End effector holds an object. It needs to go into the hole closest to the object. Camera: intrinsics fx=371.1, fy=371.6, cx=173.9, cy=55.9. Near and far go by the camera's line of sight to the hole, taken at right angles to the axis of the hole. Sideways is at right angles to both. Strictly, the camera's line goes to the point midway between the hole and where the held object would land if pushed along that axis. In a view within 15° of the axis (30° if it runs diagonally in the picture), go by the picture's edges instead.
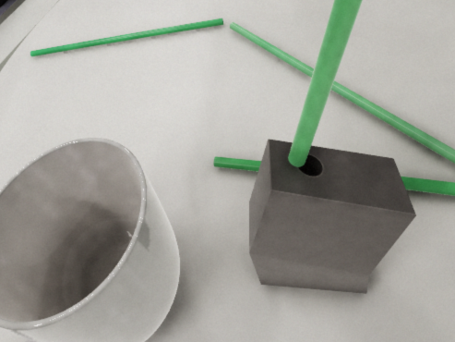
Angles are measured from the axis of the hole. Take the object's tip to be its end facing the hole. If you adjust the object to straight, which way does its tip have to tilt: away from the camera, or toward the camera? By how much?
Toward the camera, 8.2 degrees

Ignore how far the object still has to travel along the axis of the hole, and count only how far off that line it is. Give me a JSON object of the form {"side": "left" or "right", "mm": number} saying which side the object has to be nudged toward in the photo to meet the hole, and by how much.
{"side": "right", "mm": 5.8}

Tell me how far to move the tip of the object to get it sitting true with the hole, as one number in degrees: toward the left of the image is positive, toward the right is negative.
1.6°

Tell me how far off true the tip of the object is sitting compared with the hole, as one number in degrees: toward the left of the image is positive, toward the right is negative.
-1.6°
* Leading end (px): (296, 159)
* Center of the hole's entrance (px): (309, 164)
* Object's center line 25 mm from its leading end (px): (307, 126)
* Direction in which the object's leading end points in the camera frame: [0.05, 0.74, 0.67]
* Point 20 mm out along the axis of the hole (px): (321, 135)
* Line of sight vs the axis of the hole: 43.1°
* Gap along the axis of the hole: 1.5 mm
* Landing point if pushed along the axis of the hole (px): (295, 161)
